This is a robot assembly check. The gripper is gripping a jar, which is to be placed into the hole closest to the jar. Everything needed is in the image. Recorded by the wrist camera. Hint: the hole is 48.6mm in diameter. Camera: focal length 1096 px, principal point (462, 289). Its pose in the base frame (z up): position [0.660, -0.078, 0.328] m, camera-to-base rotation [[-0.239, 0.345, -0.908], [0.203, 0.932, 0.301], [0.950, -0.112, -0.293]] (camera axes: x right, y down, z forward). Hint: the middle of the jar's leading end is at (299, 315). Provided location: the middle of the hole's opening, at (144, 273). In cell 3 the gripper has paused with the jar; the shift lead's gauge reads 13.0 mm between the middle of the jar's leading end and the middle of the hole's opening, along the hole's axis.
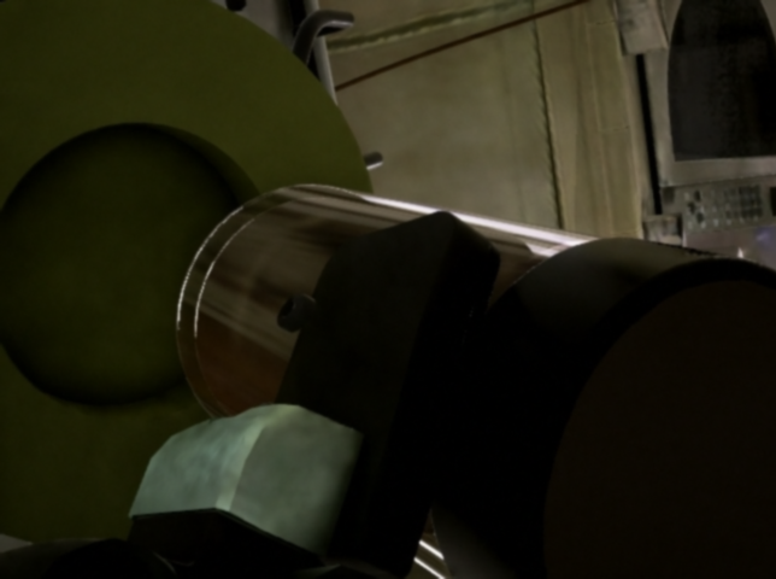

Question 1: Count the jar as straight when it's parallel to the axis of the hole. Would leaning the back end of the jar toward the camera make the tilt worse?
Yes
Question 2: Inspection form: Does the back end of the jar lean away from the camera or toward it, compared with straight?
The back end leans 2° toward the camera.
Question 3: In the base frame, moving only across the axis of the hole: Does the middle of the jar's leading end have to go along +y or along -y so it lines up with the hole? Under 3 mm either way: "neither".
-y
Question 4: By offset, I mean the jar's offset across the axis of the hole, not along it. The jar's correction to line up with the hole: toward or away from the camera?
Toward
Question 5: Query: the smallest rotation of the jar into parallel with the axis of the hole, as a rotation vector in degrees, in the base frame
[1, -3, -1]
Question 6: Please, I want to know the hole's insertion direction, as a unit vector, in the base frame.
[-0.62, 0.00, -0.78]
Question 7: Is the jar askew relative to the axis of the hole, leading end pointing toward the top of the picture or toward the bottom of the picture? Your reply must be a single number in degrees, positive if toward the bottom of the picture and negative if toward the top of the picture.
-3
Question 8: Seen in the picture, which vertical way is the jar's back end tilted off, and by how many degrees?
Down, 3°
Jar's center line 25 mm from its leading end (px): (373, 345)
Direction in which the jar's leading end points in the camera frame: [-0.56, -0.16, 0.81]
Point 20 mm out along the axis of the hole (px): (193, 289)
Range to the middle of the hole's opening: 18.6 cm
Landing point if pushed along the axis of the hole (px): (264, 304)
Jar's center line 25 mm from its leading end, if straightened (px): (380, 339)
